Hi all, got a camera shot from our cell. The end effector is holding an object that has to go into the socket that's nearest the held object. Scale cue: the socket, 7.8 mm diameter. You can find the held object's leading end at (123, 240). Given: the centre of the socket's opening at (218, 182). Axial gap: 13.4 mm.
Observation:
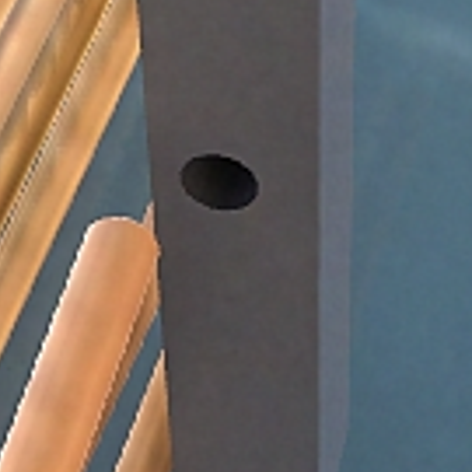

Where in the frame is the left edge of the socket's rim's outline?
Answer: (180, 170)
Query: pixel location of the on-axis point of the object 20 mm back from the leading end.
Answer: (65, 396)
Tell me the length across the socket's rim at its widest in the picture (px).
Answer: 81 px
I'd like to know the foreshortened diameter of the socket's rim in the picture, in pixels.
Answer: 54 px
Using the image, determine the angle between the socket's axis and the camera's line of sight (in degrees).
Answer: 46.7 deg
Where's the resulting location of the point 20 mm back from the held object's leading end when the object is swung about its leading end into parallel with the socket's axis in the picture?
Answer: (68, 397)
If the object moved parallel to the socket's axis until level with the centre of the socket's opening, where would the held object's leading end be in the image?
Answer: (157, 145)
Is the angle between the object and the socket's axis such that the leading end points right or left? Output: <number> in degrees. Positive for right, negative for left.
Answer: 0.7
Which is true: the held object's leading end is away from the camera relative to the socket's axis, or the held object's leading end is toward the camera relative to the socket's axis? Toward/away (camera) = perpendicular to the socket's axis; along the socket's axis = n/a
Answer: Toward
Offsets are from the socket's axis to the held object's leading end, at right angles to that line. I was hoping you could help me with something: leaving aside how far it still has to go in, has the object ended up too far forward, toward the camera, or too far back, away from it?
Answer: forward
